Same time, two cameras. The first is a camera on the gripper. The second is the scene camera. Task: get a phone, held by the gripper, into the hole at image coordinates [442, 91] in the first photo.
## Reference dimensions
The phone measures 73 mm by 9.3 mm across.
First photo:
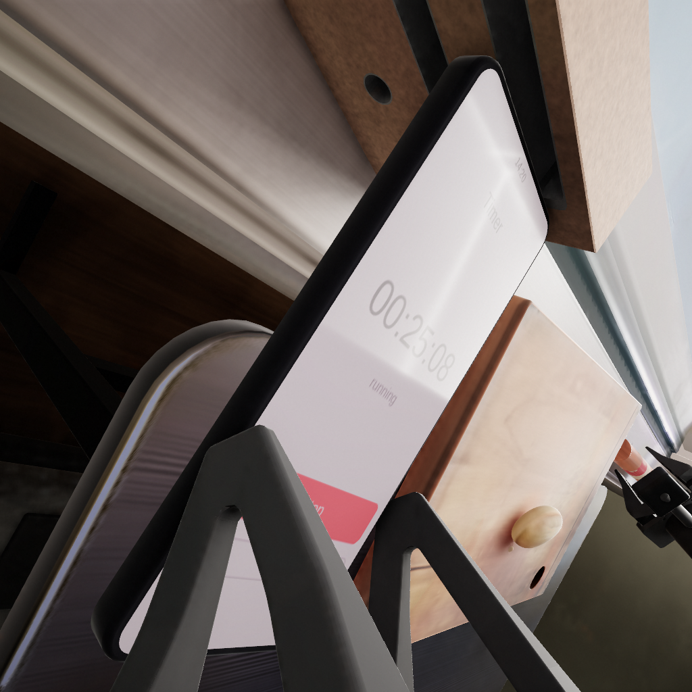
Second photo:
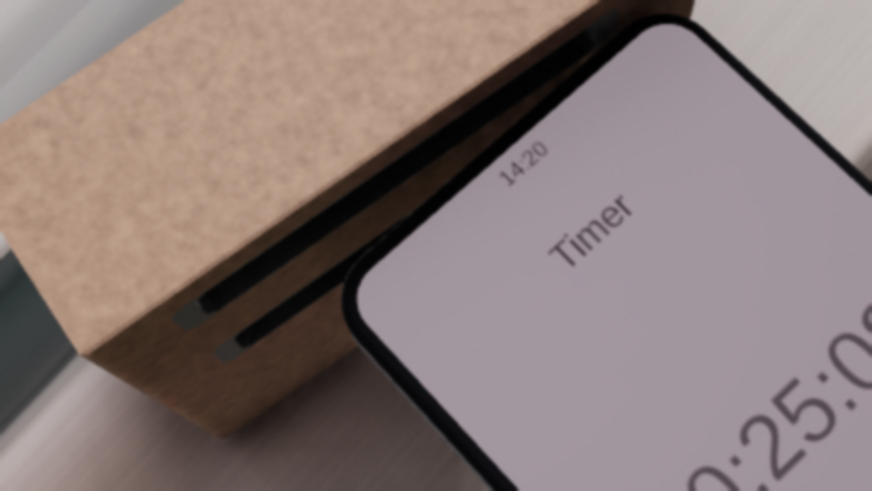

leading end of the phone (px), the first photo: (516, 149)
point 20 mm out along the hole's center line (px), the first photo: (402, 139)
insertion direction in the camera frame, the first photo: [0.61, -0.78, 0.18]
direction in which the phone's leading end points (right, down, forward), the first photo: [0.53, -0.84, 0.10]
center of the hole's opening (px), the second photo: (416, 219)
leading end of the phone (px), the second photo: (495, 147)
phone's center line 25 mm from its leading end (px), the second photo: (607, 259)
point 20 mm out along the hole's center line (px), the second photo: (484, 310)
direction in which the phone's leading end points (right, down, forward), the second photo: [-0.67, -0.70, 0.26]
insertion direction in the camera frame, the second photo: [-0.58, -0.78, 0.25]
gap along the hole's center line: 4.8 mm
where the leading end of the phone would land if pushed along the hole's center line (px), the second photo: (477, 124)
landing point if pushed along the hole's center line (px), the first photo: (525, 137)

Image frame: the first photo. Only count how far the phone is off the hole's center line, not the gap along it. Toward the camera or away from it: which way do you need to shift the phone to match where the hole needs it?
Away

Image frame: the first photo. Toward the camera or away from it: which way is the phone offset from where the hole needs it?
Toward

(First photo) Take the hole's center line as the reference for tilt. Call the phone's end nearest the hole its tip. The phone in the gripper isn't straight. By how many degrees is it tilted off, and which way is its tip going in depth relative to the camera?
3.8°, tip toward the camera

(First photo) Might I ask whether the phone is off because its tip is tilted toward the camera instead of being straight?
Yes

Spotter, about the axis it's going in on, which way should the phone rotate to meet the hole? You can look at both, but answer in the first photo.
Counterclockwise

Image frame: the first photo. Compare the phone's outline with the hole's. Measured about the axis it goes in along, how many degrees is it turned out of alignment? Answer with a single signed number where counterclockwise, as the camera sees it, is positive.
-2.0 degrees
